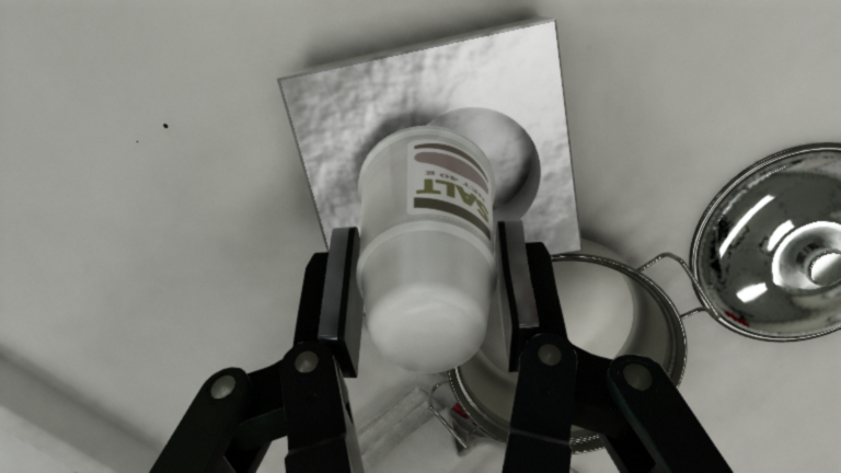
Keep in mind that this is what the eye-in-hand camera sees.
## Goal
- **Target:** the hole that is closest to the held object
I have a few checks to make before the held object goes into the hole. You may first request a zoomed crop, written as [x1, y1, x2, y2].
[150, 23, 600, 473]
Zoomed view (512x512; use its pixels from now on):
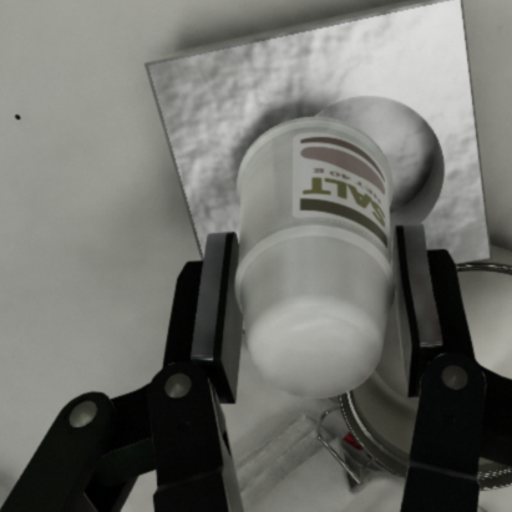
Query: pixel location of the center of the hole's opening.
(366, 173)
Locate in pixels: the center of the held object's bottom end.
(314, 188)
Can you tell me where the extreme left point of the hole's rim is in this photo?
(289, 168)
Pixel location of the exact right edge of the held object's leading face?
(392, 190)
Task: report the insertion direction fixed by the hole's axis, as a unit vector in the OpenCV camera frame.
[0.07, -0.37, 0.93]
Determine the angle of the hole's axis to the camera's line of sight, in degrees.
16°
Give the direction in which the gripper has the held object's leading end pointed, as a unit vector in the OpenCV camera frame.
[0.02, -0.57, 0.82]
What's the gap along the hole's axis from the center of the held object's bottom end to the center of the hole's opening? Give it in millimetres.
19.8 mm
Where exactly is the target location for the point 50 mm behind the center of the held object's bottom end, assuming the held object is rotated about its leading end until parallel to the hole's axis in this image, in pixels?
(301, 254)
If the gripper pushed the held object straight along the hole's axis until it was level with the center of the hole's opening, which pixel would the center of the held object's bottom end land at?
(318, 170)
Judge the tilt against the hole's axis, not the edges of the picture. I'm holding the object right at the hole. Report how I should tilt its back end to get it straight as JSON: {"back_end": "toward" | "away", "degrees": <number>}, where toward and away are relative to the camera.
{"back_end": "toward", "degrees": 13}
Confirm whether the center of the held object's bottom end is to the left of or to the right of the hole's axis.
Left
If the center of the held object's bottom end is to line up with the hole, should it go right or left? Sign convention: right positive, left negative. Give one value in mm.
15.6
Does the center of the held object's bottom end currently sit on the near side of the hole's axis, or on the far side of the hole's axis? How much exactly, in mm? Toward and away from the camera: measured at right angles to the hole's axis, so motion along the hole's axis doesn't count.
Near side, 0.2 mm
